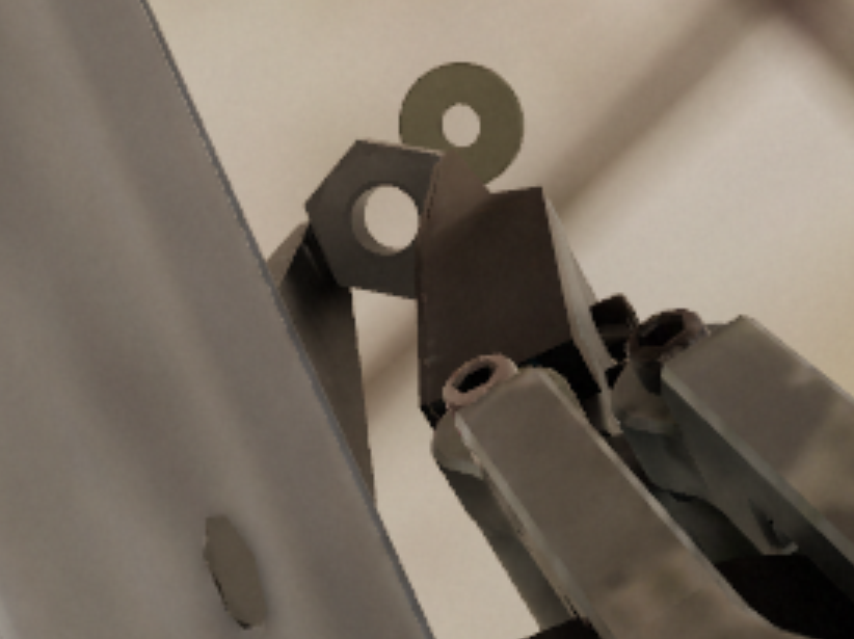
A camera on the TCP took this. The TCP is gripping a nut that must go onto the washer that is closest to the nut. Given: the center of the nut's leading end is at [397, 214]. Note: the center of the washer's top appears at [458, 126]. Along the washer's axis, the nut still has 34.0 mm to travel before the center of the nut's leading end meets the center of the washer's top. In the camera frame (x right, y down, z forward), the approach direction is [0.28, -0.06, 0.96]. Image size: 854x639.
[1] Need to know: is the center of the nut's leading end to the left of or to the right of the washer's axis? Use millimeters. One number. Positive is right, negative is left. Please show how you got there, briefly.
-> Leading end at [397, 214], washer at [458, 126]
Gap along the axis ≈ 34.0 mm
Pushed straight on, it lands at [475, 185]
Its miss has a component of 16.8 px right
Scale that way ≈ 7.77 px/mm
Offset = 16.8 / 7.77 = 2.2 mm
Final answer: 2.2
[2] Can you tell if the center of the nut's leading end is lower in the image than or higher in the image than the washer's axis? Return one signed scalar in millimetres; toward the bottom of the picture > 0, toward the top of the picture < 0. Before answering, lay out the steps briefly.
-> Leading end at [397, 214], washer at [458, 126]
Gap along the axis ≈ 34.0 mm
Pushed straight on, it lands at [475, 185]
Its miss has a component of 58.7 px toward the bottom of the picture
Scale that way ≈ 7.98 px/mm
Offset = 58.7 / 7.98 = 7.4 mm
Final answer: 7.4
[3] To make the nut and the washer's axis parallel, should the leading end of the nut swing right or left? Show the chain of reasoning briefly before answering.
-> Leading end at [397, 214]
10 mm back along its center line: [380, 222]
If it were straight, that would be at [369, 225]
The difference has a component of 10.5 px right
At about 9.55 px/mm, that's 10.5 / 9.55 = 1.1 mm
Its tail end leans asin(1.1 / 10) = 6° that way, so its leading end points left
Final answer: Right
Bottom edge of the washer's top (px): [458, 190]
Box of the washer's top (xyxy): [397, 62, 520, 189]
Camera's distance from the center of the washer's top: 21.3 cm
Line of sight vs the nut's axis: 11°
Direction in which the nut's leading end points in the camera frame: [0.17, -0.02, 0.98]
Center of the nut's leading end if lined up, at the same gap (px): [378, 145]
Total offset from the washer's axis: 7.7 mm
